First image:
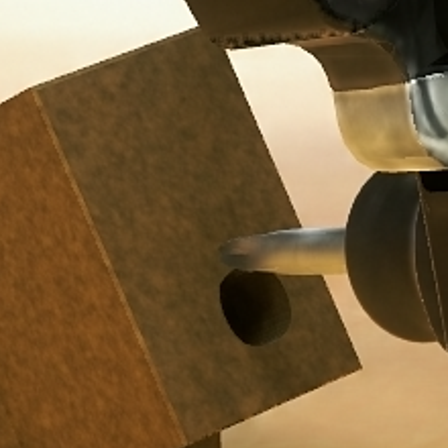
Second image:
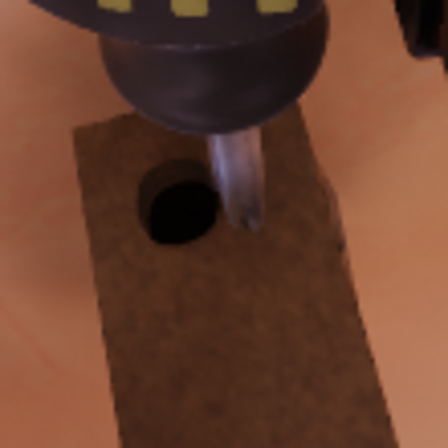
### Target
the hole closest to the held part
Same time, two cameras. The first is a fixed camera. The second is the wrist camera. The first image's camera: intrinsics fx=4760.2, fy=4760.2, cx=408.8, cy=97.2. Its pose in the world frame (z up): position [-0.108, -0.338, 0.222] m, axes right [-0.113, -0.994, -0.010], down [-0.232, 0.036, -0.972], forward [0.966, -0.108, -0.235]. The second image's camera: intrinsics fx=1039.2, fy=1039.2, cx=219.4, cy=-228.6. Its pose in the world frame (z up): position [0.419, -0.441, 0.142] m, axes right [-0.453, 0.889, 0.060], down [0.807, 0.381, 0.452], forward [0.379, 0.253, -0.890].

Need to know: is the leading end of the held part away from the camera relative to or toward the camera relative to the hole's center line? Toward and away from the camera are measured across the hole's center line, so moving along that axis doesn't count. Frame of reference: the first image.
toward

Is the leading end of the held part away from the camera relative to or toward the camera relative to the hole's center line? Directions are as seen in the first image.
toward

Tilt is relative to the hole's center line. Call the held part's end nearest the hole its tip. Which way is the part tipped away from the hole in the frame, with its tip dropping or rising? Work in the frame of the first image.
rising
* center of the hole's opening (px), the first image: (255, 304)
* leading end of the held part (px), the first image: (225, 253)
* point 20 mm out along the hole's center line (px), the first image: (336, 267)
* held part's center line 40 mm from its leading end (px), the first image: (410, 248)
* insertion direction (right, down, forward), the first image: [-0.58, 0.28, 0.77]
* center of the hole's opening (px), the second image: (178, 200)
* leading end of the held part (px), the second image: (249, 223)
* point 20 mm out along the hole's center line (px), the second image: (159, 160)
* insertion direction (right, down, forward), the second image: [0.08, 0.58, 0.81]
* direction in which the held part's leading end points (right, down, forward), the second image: [0.10, 0.76, 0.64]
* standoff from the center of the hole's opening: 10 mm
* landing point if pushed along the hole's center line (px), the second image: (254, 241)
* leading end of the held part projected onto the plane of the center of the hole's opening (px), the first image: (184, 273)

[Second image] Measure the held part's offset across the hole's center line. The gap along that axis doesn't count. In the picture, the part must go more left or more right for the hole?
More left
